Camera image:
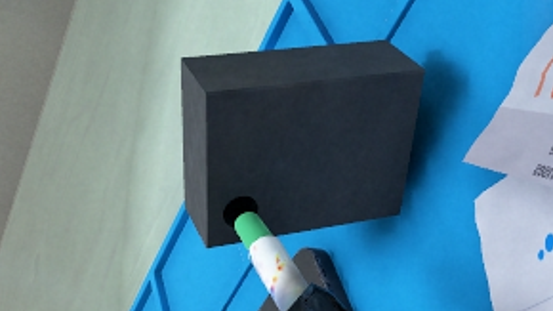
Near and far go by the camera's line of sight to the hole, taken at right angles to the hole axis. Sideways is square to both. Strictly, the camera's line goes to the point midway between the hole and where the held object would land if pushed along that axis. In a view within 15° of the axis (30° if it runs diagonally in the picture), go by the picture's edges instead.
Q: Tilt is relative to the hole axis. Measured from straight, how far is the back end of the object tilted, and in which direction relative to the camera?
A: 10°, away from the camera
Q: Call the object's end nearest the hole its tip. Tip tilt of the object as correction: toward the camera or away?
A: As correction, the tip should be tilted 10° away from the camera.
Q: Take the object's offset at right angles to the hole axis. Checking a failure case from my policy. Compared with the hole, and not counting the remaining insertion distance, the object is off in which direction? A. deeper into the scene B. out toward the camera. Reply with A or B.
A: B
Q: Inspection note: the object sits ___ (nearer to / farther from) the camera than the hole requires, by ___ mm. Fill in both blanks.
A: Nearer to, 3.6 mm
